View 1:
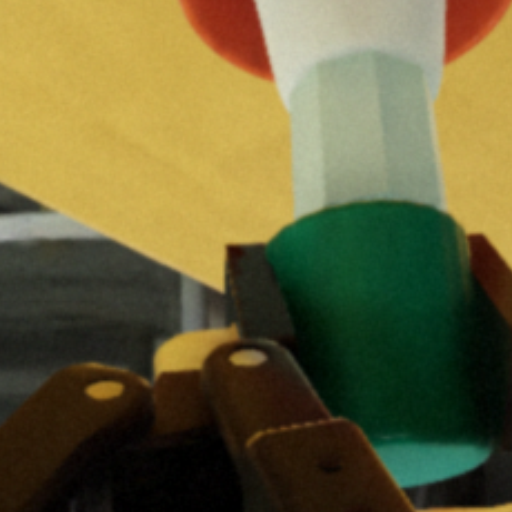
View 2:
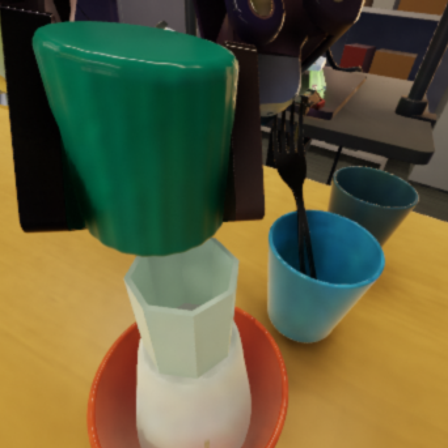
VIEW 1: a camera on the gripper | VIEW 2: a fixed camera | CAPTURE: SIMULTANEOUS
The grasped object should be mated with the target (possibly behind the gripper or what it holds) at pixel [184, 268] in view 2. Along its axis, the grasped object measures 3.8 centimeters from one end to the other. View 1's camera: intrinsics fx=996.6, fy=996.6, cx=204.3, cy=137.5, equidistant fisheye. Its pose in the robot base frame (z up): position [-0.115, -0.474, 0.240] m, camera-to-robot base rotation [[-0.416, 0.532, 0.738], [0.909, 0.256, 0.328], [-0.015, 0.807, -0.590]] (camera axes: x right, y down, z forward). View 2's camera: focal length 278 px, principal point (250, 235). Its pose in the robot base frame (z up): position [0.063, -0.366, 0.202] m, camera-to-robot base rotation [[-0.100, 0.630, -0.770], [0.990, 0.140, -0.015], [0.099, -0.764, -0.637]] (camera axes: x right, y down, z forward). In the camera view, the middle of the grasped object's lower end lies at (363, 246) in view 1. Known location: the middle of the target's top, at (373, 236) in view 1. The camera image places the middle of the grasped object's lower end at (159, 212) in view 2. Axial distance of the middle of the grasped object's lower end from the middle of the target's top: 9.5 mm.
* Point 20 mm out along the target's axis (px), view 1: (382, 335)
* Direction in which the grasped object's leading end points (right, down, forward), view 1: [-0.02, -0.84, 0.55]
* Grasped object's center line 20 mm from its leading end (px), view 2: (153, 139)
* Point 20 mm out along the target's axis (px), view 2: (179, 204)
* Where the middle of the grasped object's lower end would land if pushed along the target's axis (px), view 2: (162, 239)
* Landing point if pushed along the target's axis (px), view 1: (359, 198)
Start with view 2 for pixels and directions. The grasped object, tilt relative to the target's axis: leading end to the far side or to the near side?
Far side
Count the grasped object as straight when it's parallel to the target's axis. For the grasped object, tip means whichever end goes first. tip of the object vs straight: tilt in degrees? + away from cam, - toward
+3°
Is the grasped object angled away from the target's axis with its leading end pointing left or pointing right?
Left
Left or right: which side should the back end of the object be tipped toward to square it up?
Left
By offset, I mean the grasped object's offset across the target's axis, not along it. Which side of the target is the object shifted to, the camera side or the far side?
The far side, 12.5 mm.
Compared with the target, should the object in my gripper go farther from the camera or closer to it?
It should go closer to the camera.
